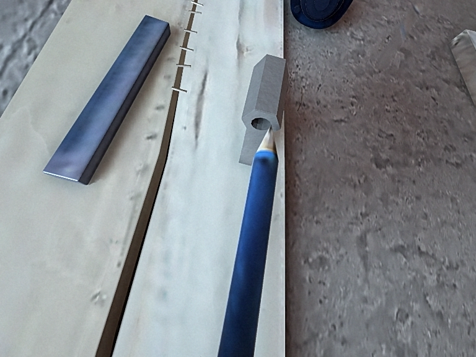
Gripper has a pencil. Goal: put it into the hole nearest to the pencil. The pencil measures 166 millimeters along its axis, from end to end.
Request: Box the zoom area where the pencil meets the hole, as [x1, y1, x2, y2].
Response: [200, 90, 320, 210]
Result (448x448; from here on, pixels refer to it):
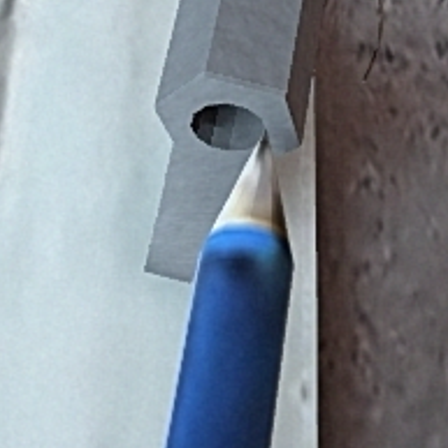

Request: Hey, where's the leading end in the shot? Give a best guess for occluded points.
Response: [266, 128]

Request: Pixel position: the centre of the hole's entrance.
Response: [227, 128]

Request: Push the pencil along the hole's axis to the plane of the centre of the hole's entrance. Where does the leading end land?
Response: [268, 116]

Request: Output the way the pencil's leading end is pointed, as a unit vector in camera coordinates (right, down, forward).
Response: [0.19, -0.92, 0.34]

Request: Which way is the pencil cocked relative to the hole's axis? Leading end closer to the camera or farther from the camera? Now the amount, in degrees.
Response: 1° farther

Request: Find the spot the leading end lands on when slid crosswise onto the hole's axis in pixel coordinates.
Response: [225, 139]

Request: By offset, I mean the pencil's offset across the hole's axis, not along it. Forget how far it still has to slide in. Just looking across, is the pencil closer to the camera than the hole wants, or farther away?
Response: closer

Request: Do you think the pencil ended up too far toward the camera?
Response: Yes

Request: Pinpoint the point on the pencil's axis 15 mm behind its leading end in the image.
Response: [246, 260]

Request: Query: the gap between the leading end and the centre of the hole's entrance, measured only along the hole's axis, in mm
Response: 1.4
